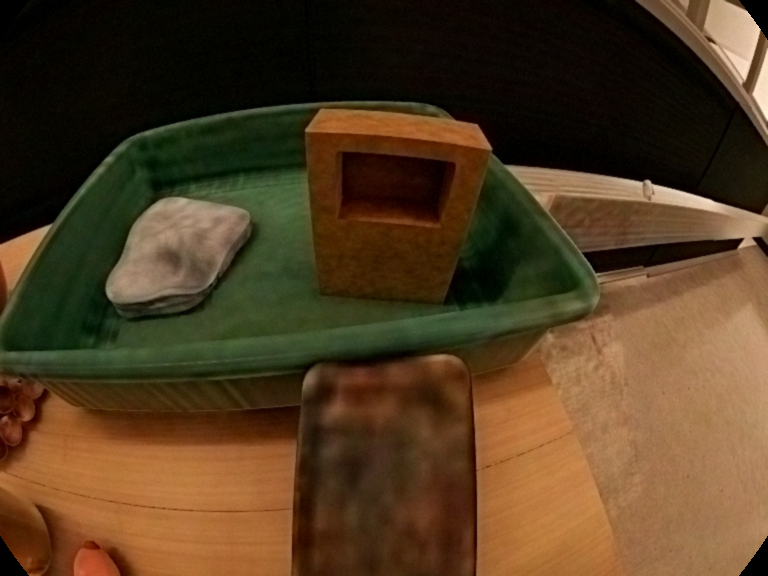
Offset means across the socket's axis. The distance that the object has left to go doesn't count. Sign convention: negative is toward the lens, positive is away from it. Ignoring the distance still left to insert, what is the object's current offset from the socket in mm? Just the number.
21.4
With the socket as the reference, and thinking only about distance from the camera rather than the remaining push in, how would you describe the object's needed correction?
Closer to the camera
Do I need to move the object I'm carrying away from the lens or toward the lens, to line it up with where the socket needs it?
I need to move it toward the lens.
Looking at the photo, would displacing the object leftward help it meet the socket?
Yes
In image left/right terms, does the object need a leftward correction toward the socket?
Yes
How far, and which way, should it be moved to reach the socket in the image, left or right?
2.2 mm left
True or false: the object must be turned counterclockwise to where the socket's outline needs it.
False
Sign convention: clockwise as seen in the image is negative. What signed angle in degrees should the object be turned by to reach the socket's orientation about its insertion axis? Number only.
-16
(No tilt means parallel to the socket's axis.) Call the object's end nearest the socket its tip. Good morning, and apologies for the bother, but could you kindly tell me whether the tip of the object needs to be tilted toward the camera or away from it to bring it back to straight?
Away
